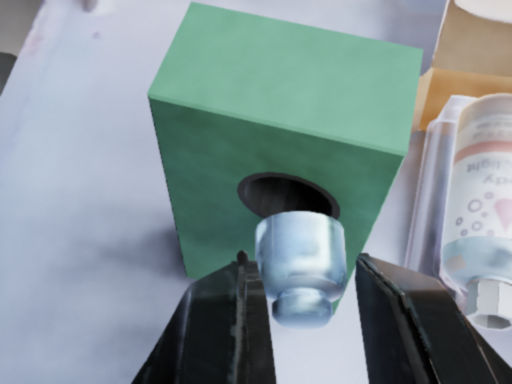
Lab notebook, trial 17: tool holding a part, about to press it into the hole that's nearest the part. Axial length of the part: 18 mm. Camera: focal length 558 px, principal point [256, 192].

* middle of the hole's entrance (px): [287, 202]
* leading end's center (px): [299, 231]
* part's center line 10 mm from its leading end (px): [301, 278]
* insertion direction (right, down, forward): [0.26, -0.83, 0.50]
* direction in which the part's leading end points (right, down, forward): [0.01, -0.85, 0.53]
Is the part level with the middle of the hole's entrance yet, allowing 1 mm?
no
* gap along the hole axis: 7.8 mm
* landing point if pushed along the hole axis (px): [307, 198]
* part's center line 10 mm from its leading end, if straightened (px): [287, 277]
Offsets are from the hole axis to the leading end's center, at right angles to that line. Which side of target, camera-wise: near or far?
Near.
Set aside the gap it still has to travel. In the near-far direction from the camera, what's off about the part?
It's too near the camera.
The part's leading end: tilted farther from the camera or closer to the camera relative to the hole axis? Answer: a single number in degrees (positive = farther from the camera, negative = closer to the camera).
2
